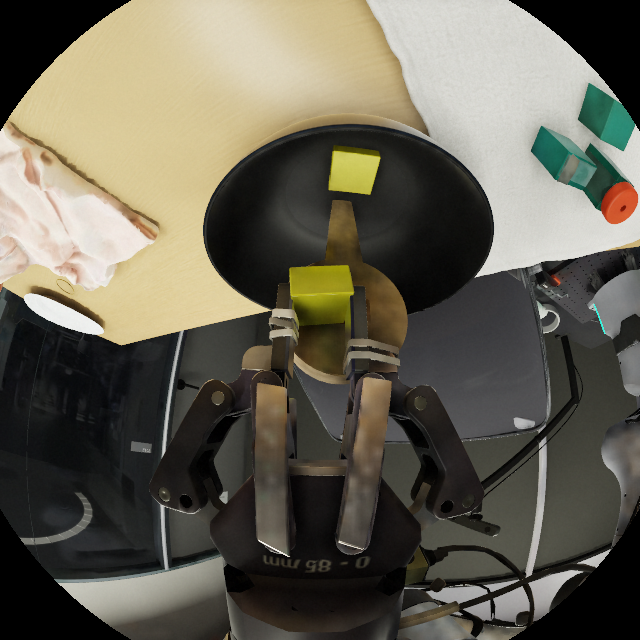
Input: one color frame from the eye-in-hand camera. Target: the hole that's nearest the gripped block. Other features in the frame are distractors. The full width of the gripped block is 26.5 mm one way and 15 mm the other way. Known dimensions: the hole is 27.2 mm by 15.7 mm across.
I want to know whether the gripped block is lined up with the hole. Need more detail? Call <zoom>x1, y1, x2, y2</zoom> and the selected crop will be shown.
<zoom>240, 210, 450, 420</zoom>
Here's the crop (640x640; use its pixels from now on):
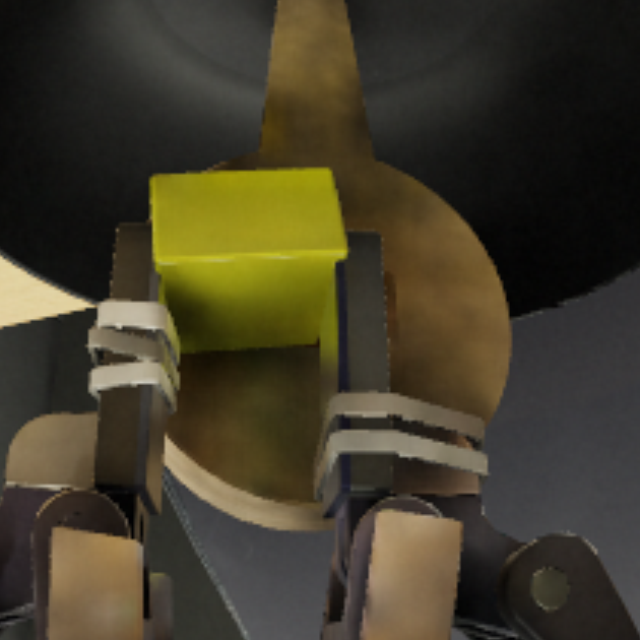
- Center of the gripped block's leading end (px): [234, 311]
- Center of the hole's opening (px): [322, 306]
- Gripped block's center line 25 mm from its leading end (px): [245, 229]
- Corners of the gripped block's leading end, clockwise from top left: [155, 277], [304, 269], [317, 345], [159, 355]
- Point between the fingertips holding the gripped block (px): [247, 259]
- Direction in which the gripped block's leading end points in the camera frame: [-0.07, 0.44, 0.90]
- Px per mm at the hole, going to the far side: 5.0
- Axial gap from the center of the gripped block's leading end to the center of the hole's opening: 2.0 mm
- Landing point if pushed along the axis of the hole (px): [234, 316]
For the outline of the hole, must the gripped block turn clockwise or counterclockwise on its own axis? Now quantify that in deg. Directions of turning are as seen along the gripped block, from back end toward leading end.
Clockwise, 7°
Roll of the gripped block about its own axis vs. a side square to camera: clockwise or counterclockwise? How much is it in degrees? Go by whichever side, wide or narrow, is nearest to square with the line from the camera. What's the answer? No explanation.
Counterclockwise, 12°
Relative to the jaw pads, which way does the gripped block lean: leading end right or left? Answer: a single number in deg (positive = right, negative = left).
-3
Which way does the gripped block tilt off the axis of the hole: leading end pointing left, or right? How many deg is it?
Right, 1°
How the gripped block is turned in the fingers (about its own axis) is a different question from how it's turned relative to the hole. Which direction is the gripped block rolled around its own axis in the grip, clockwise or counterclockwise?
Counterclockwise
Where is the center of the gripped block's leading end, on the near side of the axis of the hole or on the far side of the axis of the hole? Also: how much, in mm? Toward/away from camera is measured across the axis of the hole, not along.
Near side, 6.1 mm
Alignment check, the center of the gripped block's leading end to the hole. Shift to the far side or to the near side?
Far side
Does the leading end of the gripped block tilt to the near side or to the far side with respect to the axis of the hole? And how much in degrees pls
Near side, 2°
